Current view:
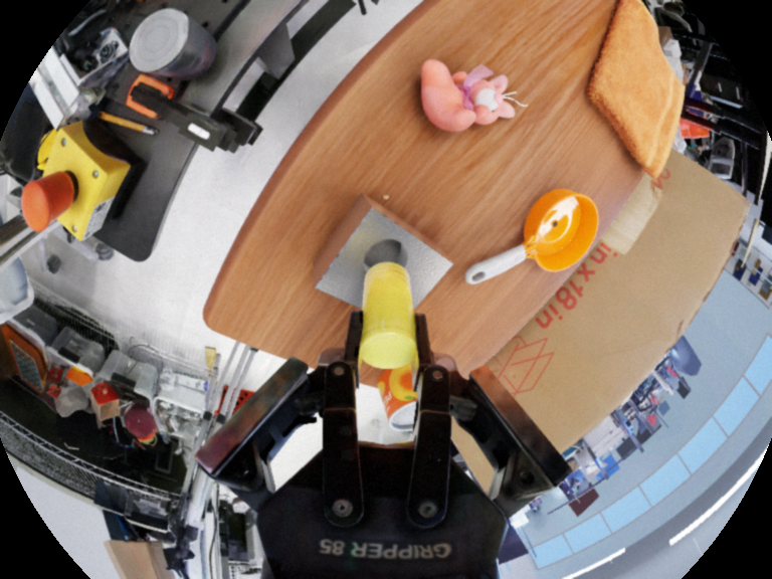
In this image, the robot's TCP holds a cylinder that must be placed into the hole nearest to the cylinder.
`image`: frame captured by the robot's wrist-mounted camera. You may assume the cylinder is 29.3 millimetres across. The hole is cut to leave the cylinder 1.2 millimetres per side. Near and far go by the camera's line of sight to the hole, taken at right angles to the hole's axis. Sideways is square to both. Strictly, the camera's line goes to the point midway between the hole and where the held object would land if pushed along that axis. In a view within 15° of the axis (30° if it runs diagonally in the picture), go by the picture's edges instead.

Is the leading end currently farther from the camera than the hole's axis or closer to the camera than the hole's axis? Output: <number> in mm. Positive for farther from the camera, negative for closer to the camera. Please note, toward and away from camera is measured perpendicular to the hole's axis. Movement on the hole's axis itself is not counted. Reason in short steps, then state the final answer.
Leading end at (387, 280), hole at (386, 260)
Gap along the axis ≈ 16.8 mm
Pushed straight in, it lands at (380, 267)
Its miss has a component of 4.2 px farther from the camera
Scale that way ≈ 1.2 px/mm
Offset = 4.2 / 1.2 = 3.5 mm
Answer: 3.5
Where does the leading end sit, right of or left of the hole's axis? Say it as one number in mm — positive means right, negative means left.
-5.8
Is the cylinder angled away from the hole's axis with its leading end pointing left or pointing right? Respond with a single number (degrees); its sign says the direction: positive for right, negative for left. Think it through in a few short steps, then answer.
Leading end at (387, 280)
50 mm back along its center line: (387, 337)
If it were straight, that would be at (412, 331)
The difference has a component of 24.8 px left
At about 1.92 px/mm, that's 24.8 / 1.92 = 12.9 mm
Its rear end leans asin(12.9 / 50) = 15° that way, so its leading end points right
Answer: 15
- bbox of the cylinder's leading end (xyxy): [364, 261, 409, 297]
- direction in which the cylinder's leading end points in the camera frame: [0.00, -0.62, 0.78]
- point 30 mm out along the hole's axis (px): (399, 283)
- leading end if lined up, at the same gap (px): (393, 272)
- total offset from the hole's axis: 6.7 mm
